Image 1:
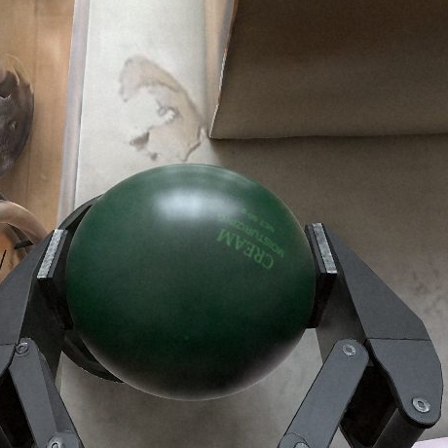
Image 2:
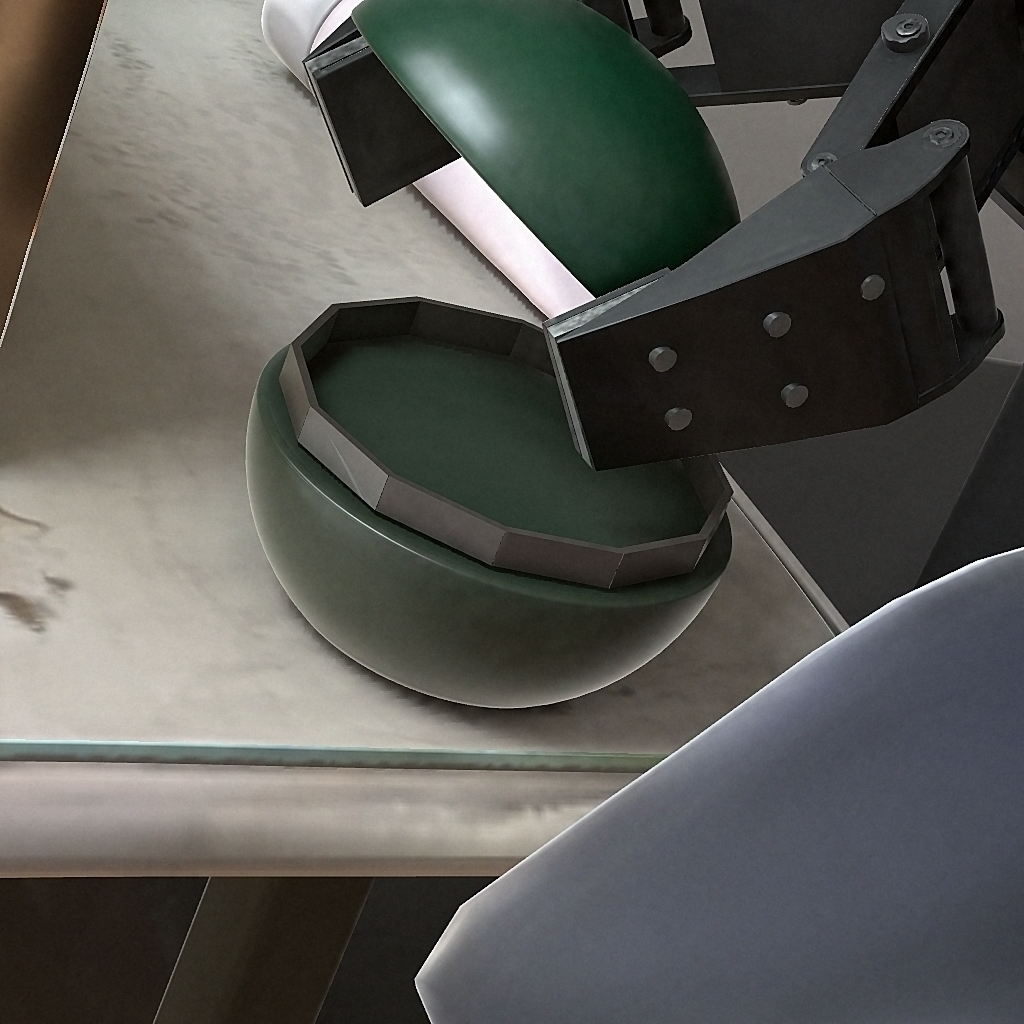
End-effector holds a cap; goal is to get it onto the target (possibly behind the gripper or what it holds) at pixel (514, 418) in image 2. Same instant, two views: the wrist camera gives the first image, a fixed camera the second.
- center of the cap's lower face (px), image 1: (187, 281)
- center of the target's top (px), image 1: (131, 280)
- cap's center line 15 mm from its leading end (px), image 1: (187, 307)
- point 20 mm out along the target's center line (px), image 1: (124, 277)
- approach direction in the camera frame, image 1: [0.06, 0.20, 0.98]
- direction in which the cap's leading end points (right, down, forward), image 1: [0.08, -0.33, 0.94]
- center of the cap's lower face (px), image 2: (521, 200)
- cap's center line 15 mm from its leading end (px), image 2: (594, 131)
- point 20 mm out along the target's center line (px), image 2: (560, 303)
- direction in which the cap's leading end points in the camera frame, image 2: [-0.73, 0.67, 0.14]
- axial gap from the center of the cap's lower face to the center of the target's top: 25.8 mm
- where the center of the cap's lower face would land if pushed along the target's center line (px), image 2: (465, 345)
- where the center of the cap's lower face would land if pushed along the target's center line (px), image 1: (187, 284)
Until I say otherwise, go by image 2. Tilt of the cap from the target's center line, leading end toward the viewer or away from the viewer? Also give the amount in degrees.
18° toward
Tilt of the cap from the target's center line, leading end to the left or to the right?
left
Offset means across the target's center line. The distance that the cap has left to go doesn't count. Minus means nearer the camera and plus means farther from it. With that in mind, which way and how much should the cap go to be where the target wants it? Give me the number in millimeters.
-17.8 mm
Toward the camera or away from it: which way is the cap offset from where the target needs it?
Away
